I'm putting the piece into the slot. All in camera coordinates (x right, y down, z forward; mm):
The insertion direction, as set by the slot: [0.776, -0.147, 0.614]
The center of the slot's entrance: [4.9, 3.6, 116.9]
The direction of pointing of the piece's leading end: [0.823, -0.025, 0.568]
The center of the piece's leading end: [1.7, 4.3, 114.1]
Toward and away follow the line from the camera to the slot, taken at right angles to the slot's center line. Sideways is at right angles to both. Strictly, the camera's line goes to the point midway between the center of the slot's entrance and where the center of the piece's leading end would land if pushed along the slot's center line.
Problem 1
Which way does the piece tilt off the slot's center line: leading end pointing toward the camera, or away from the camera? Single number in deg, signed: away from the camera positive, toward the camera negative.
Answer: -3

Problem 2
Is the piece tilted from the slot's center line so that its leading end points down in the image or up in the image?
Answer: Down

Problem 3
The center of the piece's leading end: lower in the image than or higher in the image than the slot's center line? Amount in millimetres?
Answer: Lower, 0.1 mm
